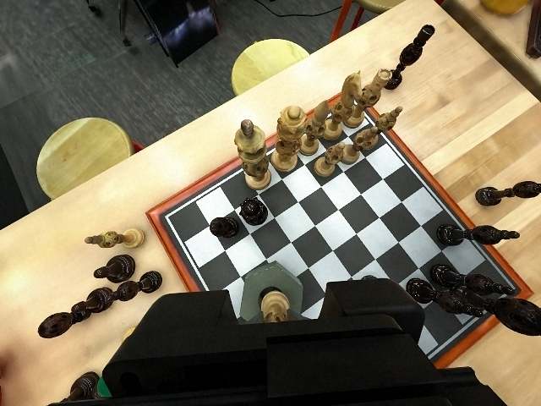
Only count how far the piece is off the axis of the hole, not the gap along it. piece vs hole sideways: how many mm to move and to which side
4 mm, left
